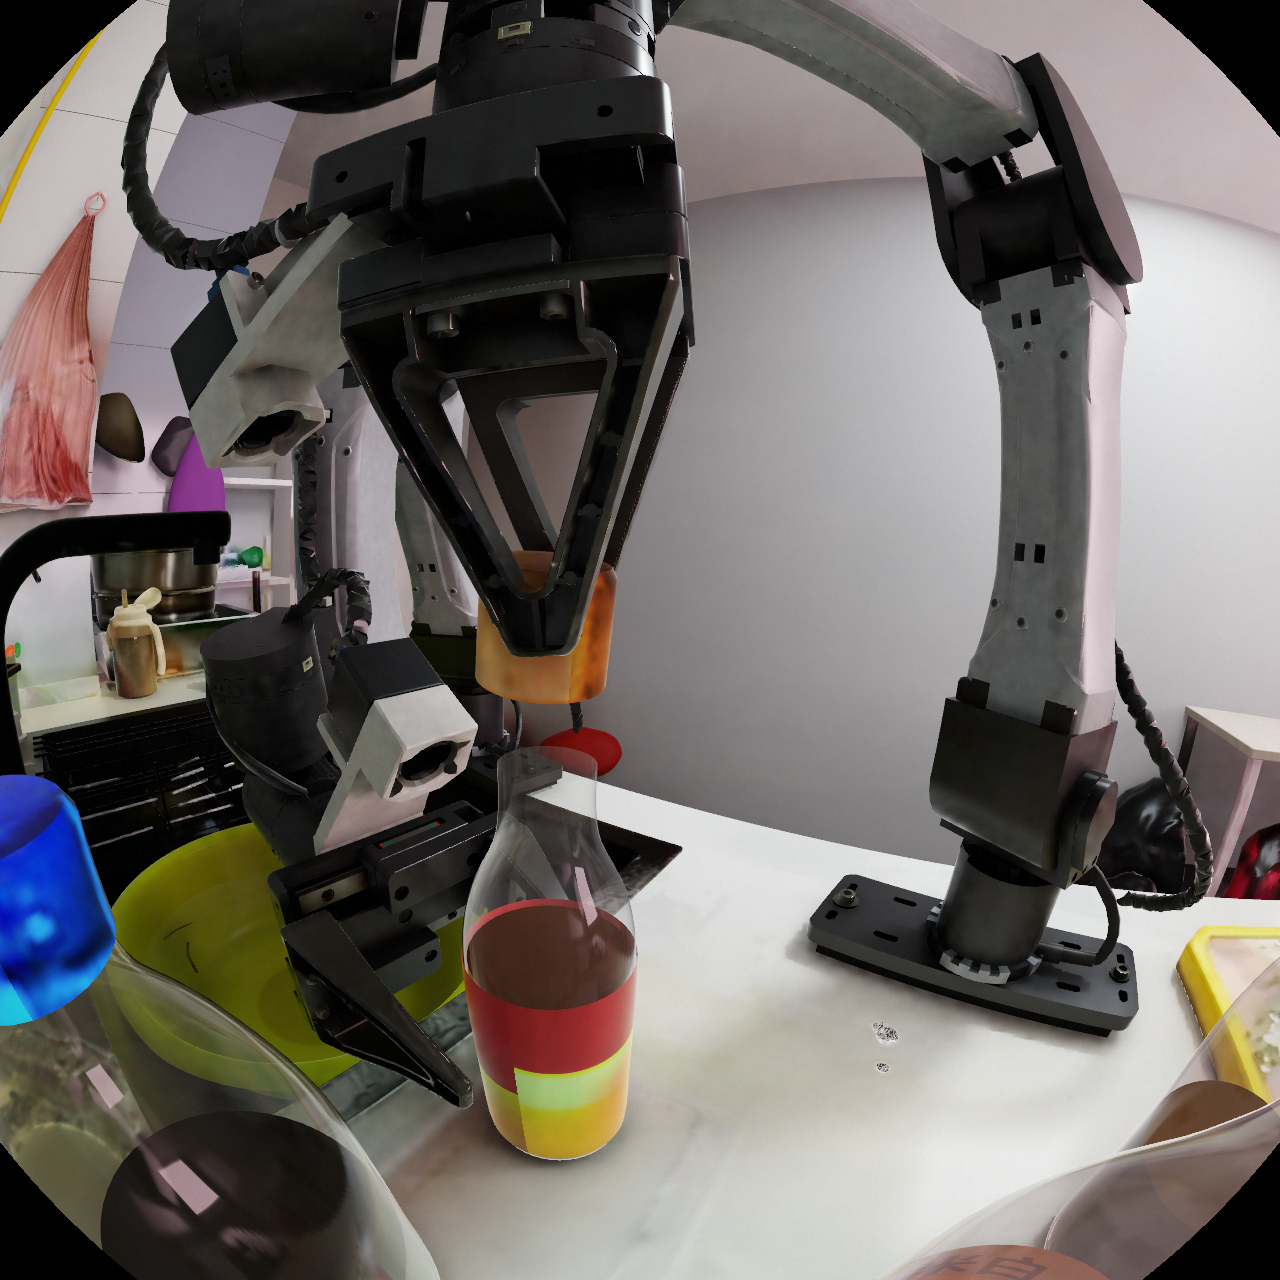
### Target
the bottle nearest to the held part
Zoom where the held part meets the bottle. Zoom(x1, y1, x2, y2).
zoom(390, 490, 810, 910)
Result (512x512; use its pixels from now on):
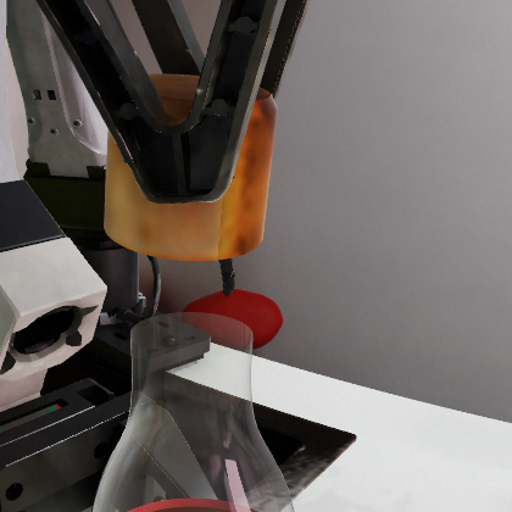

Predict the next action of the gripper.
Tilt the held part's tail end 3 degrees left and 8 degrees away from the camera, pivoting on its lower end. Move the held part 1.8 mm right and 1.7 mm away from the camera. Then guide it straight on.

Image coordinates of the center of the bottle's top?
(191, 333)

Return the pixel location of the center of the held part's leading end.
(183, 228)

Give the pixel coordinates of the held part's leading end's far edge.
(185, 202)

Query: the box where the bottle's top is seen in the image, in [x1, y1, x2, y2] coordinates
[130, 312, 253, 358]

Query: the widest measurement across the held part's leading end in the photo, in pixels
160 px

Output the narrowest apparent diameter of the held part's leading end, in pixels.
58 px

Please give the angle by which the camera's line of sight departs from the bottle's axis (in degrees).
68 degrees

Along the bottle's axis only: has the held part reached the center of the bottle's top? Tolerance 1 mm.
no

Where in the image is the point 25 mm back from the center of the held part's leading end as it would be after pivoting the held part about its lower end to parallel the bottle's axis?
(186, 102)

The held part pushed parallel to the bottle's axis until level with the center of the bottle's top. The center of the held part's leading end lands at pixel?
(183, 336)
